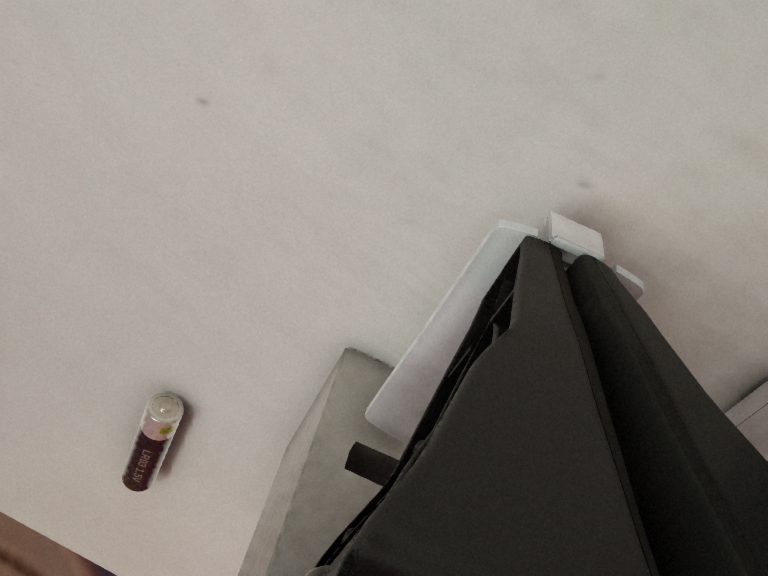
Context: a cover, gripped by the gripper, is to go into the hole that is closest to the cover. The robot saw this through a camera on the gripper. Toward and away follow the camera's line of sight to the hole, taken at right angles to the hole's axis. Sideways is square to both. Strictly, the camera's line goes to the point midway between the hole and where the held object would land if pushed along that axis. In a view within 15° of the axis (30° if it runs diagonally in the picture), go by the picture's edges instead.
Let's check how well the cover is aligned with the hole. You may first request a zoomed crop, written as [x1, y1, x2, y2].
[230, 116, 690, 576]
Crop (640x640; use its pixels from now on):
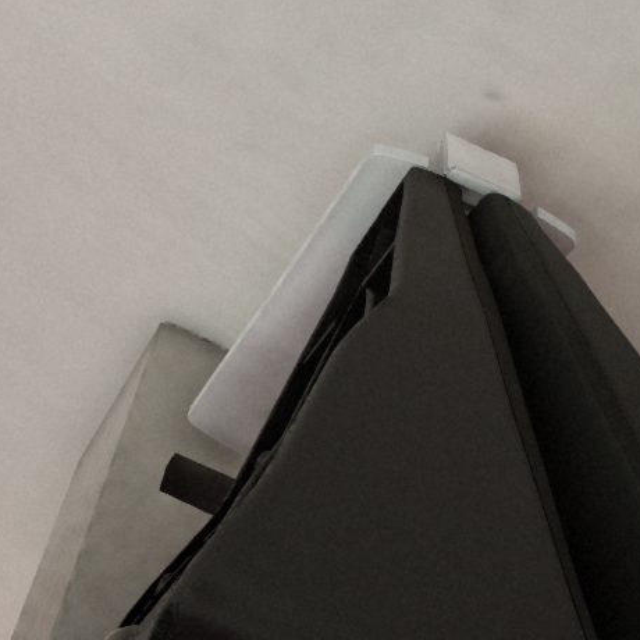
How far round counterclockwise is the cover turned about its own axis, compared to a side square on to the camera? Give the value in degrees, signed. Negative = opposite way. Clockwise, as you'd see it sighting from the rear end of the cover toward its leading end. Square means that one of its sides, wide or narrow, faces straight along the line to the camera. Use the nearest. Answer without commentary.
24
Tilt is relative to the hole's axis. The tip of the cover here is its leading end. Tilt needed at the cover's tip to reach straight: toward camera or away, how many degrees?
Toward, 3°
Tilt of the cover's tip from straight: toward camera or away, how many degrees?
Away, 3°
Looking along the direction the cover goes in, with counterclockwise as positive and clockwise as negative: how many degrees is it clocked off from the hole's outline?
2°
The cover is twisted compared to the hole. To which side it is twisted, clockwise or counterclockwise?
Counterclockwise
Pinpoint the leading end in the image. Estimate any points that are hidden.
[258, 453]
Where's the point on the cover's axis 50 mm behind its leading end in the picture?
[425, 252]
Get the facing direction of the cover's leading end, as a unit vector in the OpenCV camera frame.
[-0.36, 0.61, 0.71]
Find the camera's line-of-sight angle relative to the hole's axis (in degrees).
37°
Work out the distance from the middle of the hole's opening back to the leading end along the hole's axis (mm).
13.5 mm
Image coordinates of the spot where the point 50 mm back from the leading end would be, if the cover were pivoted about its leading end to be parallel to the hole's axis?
[432, 240]
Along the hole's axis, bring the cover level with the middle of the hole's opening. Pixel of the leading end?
[223, 496]
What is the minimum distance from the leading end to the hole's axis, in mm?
4.6 mm
